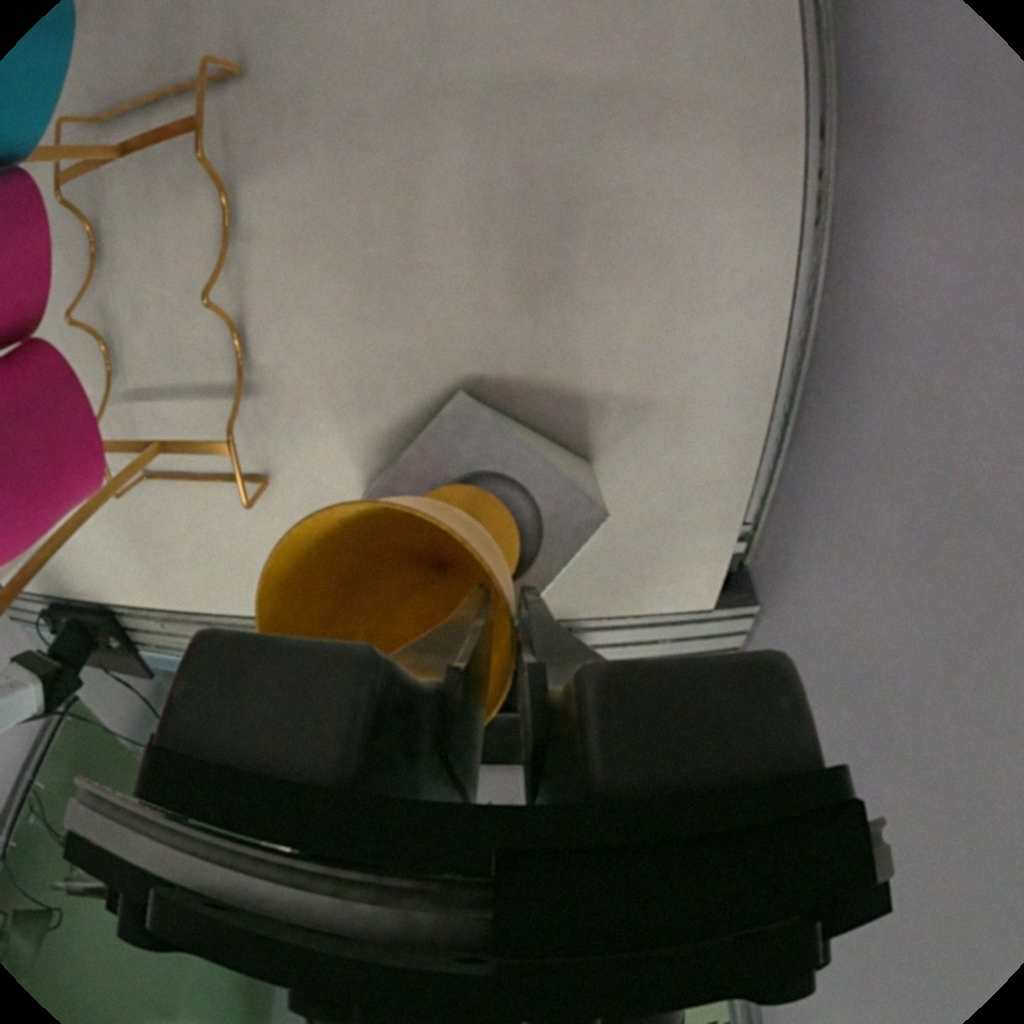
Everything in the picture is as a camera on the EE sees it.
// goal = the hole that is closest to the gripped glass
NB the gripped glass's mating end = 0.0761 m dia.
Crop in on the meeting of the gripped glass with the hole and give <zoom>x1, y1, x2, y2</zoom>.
<zoom>260, 400, 610, 750</zoom>
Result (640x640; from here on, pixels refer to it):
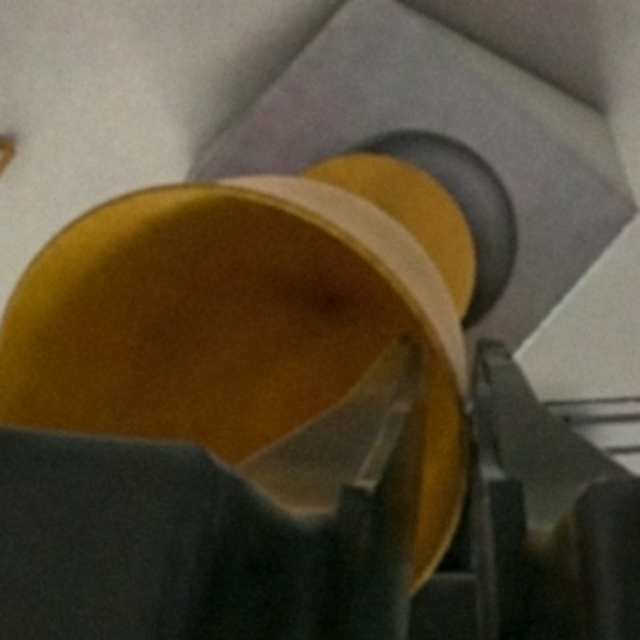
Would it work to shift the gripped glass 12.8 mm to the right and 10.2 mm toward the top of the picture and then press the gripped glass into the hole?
No. Tilt the gripped glass's tail end 4° to the left and 13° toward the top of the picture, pivoting on its leading end. Then make that move, and guide it straight in.
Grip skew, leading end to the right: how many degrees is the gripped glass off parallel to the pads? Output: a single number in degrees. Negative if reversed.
+2
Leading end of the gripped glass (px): (364, 264)
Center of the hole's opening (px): (406, 237)
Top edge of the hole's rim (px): (407, 128)
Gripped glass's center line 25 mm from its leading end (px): (352, 278)
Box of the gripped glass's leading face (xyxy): [258, 154, 474, 369]
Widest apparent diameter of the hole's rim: 220 px
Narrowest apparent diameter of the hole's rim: 215 px
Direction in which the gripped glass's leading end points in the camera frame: [0.05, -0.10, 0.99]
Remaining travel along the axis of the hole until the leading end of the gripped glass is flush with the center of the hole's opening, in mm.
Unclear when looking along the axis: probably 0 to 23 mm. A side view would help.
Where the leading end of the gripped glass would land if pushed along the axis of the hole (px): (371, 266)
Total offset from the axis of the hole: 16.4 mm
